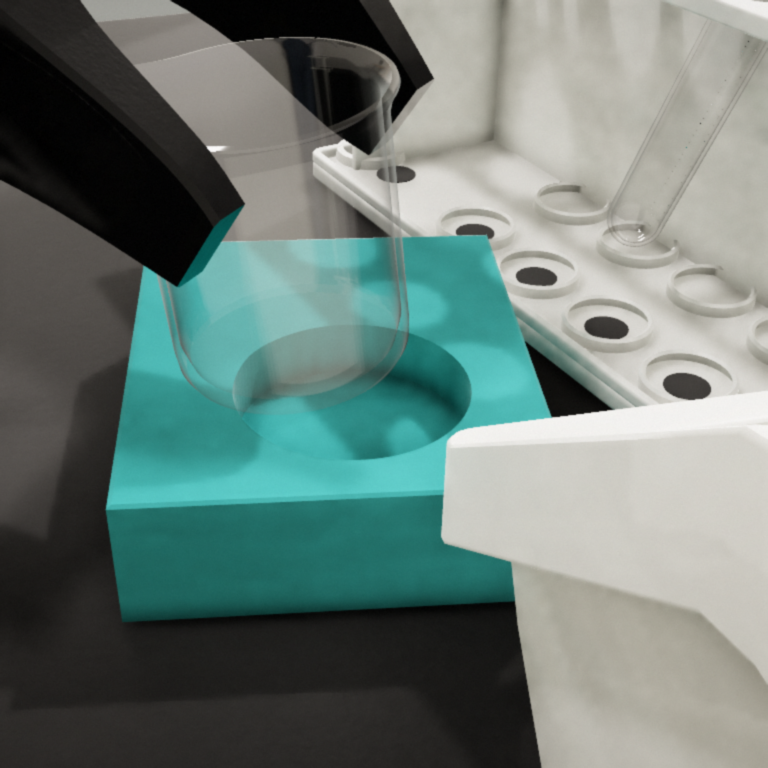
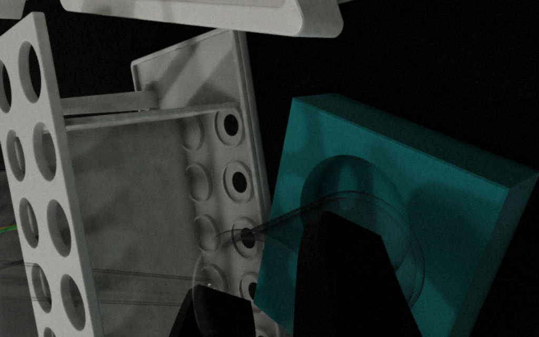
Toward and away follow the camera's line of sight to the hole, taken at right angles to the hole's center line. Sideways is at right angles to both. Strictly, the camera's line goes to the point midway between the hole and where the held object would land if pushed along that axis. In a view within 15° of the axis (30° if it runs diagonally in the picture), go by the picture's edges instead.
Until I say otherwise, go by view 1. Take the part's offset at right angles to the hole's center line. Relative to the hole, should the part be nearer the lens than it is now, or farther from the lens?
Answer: Nearer
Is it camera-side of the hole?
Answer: No.
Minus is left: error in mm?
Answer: -11.3 mm
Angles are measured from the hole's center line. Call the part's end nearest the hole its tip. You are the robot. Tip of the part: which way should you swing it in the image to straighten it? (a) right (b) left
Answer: b
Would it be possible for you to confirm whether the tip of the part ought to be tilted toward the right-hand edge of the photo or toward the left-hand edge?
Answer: It ought to be tilted toward the left-hand edge.
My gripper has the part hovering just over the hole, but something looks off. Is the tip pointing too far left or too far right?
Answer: Too far right.
